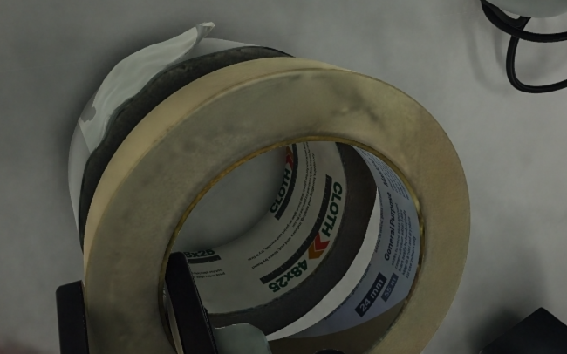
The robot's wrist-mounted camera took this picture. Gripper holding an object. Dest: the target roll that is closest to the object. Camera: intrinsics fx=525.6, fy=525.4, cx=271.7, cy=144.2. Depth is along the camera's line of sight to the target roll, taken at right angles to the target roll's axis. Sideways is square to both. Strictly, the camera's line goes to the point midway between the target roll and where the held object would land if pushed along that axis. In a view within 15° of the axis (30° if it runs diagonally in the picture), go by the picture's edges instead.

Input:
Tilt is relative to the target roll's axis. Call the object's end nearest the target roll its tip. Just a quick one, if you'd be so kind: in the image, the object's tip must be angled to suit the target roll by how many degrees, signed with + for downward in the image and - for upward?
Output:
+4°

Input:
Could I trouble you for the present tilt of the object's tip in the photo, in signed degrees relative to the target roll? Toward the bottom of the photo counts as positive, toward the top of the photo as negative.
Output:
-4°

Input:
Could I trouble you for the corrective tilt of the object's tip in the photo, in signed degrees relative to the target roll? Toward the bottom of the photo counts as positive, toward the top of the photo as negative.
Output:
+4°

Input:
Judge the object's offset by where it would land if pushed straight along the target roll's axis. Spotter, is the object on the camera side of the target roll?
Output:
No

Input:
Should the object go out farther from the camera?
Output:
No
